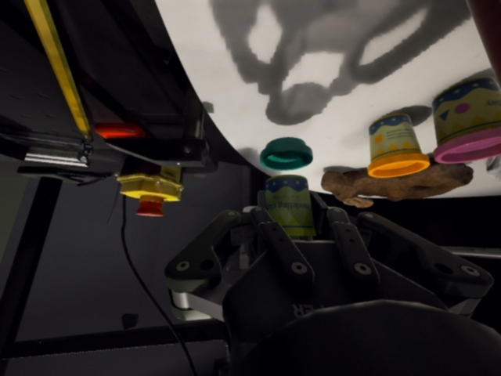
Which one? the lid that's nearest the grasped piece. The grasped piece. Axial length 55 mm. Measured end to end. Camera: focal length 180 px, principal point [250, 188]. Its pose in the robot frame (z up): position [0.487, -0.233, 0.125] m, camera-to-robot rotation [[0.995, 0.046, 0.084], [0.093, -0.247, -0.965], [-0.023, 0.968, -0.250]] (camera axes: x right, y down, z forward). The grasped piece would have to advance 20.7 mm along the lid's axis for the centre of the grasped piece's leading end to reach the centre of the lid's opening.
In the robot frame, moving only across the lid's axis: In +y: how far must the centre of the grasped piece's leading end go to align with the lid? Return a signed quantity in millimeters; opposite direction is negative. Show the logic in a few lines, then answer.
Move right ≈ 0.1 mm, along [0.96, 0.29, 0.00]
Move away from the camera ≈ 5.9 mm, along [0.29, -0.96, 0.00]
y: 0.1 × 0.29 + 5.9 × -0.96 = -5.6 mm
Answer: -5.6
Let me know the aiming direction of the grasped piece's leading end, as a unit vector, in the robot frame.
[-0.01, 0.00, -1.00]
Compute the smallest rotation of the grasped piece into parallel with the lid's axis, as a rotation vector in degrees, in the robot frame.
[0, -1, 0]
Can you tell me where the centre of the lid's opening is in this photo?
[285, 162]
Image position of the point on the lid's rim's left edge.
[263, 163]
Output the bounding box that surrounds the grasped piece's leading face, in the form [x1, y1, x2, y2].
[266, 173, 307, 185]
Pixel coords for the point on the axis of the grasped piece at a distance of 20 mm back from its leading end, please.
[287, 201]
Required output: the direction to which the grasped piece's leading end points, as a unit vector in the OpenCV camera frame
[0.01, -0.97, 0.25]
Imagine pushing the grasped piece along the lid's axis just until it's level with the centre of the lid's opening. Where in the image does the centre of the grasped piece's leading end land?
[285, 159]
